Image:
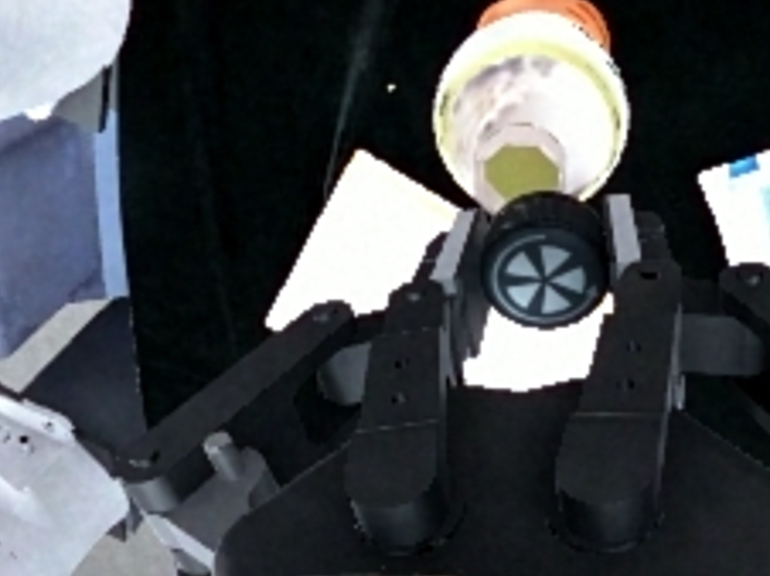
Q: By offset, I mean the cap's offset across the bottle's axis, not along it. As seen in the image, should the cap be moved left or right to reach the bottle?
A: Left
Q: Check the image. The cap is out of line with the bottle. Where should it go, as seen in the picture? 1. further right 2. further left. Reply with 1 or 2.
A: 2
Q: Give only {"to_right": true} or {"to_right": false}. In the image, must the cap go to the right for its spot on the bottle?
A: {"to_right": false}
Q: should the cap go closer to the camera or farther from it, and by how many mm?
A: closer to the camera, 12 mm
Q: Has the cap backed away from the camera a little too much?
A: Yes
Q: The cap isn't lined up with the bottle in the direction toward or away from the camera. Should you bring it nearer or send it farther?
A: Nearer
